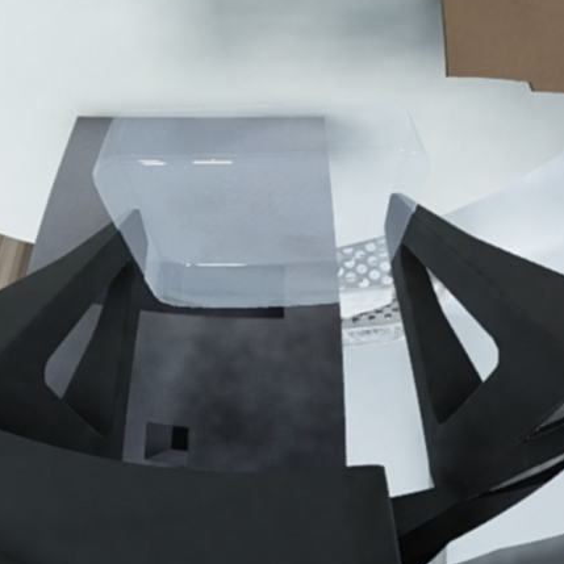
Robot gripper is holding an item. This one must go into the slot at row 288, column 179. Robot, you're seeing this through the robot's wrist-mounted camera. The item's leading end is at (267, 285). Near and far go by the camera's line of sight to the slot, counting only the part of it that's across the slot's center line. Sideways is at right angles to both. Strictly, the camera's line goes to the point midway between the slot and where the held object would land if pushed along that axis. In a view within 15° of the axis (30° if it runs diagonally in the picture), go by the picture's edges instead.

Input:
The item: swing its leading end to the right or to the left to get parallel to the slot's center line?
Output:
right
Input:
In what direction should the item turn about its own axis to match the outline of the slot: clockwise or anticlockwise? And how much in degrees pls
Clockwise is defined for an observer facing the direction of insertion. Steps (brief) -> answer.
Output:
Across its leading end, its midline runs from (172, 285) to (363, 279)
Matched to the slot, that would run from (173, 282) to (363, 282)
So it's rolled about 2° anticlockwise
=> 2° clockwise
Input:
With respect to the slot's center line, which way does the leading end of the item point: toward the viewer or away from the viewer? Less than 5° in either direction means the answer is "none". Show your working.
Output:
Leading end at (267, 285)
50 mm back along its center line: (262, 196)
If it were straight, that would be at (262, 226)
The difference has a component of 29.2 px away from the viewer
At about 3.86 px/mm, that's 29.2 / 3.86 = 7.6 mm
Its rear end leans asin(7.6 / 50) = 9° that way, so its leading end points toward the viewer
=> toward
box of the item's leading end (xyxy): [170, 258, 367, 306]
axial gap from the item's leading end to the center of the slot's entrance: 6.3 mm
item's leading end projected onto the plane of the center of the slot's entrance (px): (268, 290)
